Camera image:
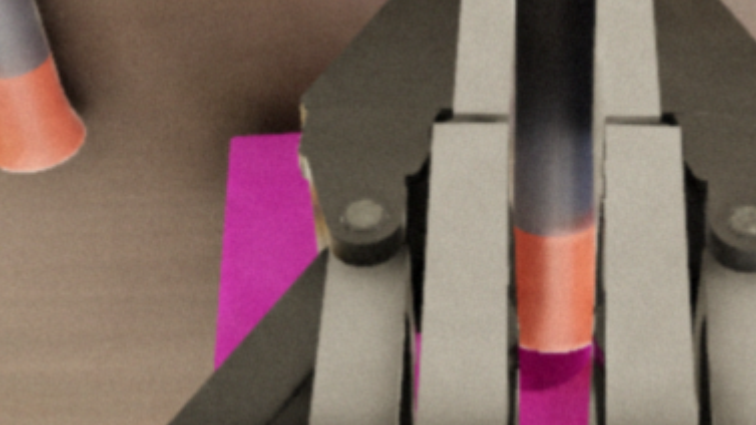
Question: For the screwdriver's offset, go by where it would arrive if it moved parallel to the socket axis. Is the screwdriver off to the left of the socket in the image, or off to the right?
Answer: It's off to the right.
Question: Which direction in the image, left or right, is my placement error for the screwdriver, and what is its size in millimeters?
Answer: Right, 3.3 mm
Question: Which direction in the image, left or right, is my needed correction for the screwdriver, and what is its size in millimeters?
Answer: Left, 3.3 mm
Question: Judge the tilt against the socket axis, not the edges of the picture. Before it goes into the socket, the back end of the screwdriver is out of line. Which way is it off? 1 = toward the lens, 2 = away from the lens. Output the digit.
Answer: 2
